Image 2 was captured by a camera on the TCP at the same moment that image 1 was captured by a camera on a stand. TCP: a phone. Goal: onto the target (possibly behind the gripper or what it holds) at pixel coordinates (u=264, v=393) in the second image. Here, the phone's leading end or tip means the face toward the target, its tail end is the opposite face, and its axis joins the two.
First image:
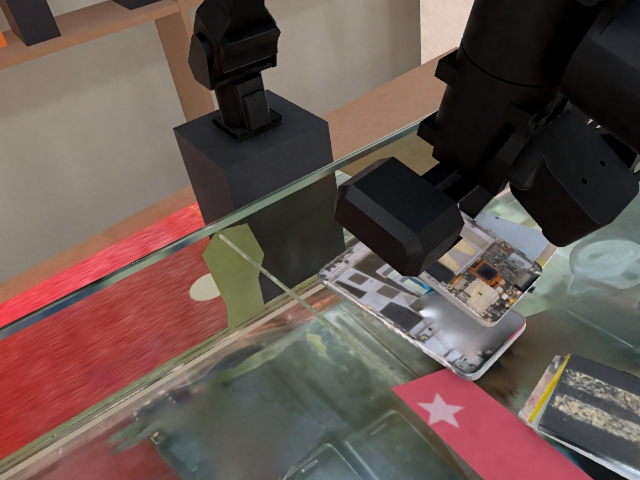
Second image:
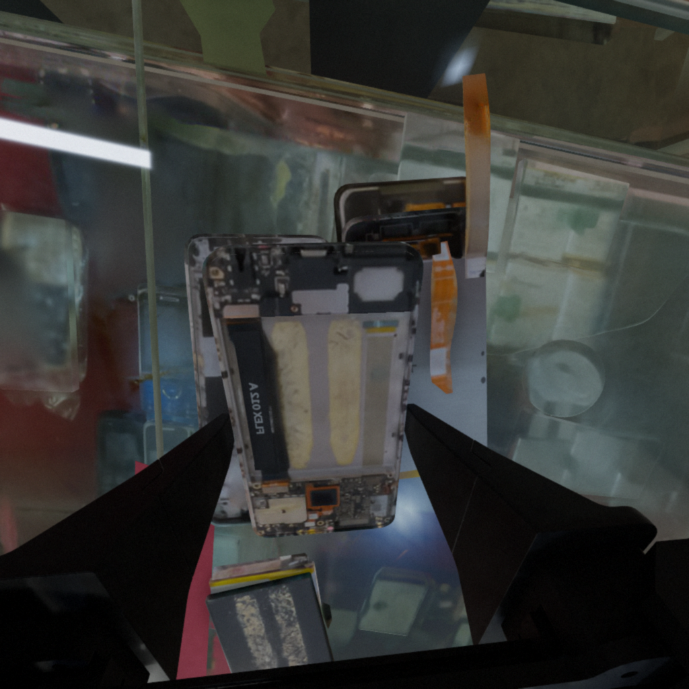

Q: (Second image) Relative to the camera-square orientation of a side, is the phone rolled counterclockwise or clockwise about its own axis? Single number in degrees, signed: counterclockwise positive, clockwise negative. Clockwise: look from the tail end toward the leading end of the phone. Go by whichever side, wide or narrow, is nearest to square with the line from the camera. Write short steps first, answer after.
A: Across its leading end, its midline runs from [235, 420] to [402, 410]
Square to the camera, that would run from [235, 421] to [402, 410]
So it's rolled about 0°
So: 0

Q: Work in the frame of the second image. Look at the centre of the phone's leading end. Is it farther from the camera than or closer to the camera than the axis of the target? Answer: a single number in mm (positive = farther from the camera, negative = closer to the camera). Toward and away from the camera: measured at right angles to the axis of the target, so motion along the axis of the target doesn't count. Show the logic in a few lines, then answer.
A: The second image: leading end at [320, 415], target at [264, 393]
The first image: leading end at [435, 242], target at [413, 294]
Let g be the gap along the axis, d the offset away from the second image's camera, and s the offset to the right in the second image
s ≈ 26.4 mm
In the second image it looks 0.4 mm out along the axis: 0.38 g + 0.91 d - 0.19 s = 0.4
In the first image it looks 37.2 mm out along the axis: 0.7 g - 0.57 d + 0.43 s = 37.2
Solving: g = 31.2 mm, d = -7.1 mm
So: -7.1

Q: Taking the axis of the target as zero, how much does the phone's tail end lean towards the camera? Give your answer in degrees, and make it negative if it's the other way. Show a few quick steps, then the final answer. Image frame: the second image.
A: If it were straight, the phone would be seen about 24° from end-on
It's seen about 40° from end-on
Its tail end leans 40 - 24 = 16° farther from the camera, so its leading end points closer to the camera
So: -16

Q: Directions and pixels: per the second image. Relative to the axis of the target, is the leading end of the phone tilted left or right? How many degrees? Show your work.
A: Leading end at [320, 415]
10 mm back along its center line: [321, 432]
If it were straight, that would be at [320, 426]
The difference has a component of 2.0 px right
At about 2.6 px/mm, that's 2.0 / 2.6 = 0.8 mm
Its tail end leans asin(0.8 / 10) = 5° that way, so its leading end points left
So: 5° left

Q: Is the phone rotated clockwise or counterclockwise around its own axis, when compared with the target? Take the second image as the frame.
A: Counterclockwise

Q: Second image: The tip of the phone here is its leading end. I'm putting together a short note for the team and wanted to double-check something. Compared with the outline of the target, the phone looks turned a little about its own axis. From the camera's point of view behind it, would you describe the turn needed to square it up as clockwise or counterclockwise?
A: Clockwise

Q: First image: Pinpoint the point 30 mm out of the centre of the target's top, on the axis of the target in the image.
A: [412, 264]

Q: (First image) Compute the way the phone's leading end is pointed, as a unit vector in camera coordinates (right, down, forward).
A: [-0.07, 0.64, 0.77]

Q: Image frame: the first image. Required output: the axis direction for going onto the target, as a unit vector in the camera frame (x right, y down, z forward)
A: [0.13, 0.77, 0.63]

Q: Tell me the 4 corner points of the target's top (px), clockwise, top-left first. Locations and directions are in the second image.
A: [180, 231], [333, 235], [330, 522], [205, 527]

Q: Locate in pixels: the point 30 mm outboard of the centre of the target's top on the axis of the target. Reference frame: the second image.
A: [253, 419]

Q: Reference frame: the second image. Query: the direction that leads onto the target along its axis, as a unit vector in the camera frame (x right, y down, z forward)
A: [-0.08, -0.22, 0.97]

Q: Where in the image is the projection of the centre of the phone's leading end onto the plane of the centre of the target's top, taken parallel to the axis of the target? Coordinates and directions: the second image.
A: [319, 389]

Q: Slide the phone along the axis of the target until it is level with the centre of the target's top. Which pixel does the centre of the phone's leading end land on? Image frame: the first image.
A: [435, 273]

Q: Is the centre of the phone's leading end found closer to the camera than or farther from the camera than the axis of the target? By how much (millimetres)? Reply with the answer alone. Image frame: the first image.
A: 22.0 mm farther

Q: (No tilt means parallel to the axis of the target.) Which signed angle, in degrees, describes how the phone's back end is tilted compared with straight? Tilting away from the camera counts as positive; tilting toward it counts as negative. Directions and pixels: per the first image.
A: -9°

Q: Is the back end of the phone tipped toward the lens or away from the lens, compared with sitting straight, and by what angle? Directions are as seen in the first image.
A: Toward the lens, 9°
